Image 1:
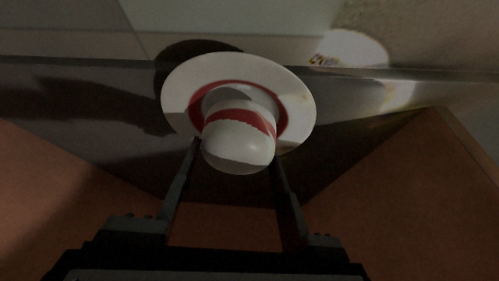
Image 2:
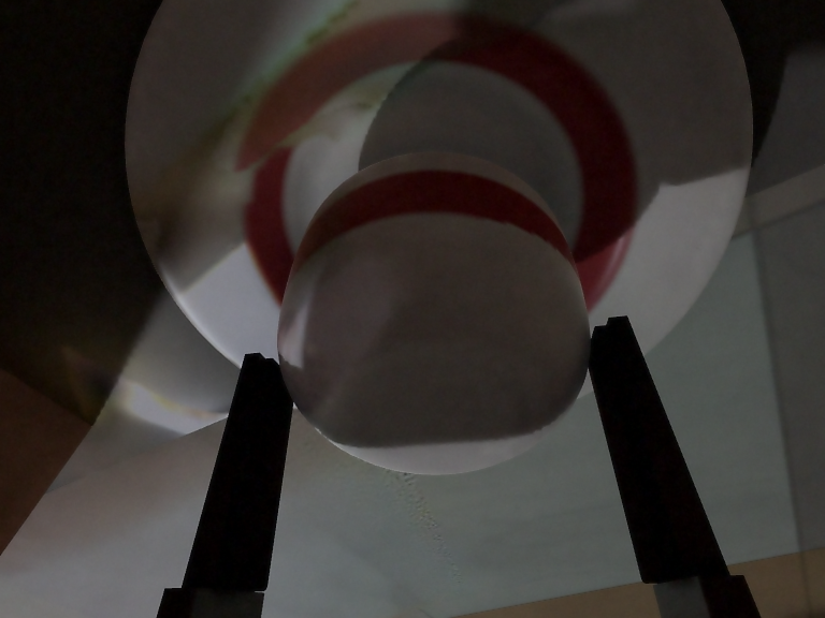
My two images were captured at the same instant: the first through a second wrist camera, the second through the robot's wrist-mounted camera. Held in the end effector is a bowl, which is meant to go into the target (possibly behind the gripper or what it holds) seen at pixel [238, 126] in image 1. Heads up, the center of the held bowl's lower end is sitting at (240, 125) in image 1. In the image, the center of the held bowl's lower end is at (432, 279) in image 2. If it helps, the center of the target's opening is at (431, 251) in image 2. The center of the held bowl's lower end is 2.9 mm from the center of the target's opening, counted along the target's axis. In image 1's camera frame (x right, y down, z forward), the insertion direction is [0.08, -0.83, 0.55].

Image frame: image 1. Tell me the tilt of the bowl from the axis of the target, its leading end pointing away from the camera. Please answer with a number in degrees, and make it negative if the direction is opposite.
0
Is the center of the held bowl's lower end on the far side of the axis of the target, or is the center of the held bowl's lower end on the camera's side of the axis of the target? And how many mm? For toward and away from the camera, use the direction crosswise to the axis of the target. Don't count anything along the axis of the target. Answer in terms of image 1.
camera's side, 7.3 mm
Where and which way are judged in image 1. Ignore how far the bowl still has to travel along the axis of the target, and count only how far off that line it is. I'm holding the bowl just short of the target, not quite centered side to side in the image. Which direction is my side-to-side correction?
Leftward.
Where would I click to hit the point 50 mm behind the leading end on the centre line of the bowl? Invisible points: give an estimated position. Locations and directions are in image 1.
(236, 166)
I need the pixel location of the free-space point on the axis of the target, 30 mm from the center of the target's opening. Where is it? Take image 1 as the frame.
(235, 148)
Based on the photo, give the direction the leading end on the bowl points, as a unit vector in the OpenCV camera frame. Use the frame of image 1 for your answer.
[0.06, -0.83, 0.56]
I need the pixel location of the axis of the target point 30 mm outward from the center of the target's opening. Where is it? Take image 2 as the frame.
(433, 315)
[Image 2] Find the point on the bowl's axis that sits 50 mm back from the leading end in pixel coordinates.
(430, 413)
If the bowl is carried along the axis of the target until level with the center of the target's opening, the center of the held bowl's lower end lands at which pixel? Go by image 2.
(432, 274)
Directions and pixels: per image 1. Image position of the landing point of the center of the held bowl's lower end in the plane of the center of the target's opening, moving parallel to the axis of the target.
(241, 123)
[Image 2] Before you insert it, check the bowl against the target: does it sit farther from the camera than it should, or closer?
Farther
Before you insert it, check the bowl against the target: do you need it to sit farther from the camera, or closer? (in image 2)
Closer
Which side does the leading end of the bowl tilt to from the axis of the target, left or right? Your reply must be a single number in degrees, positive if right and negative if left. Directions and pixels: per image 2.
1
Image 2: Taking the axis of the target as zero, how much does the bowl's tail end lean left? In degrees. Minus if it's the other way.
1
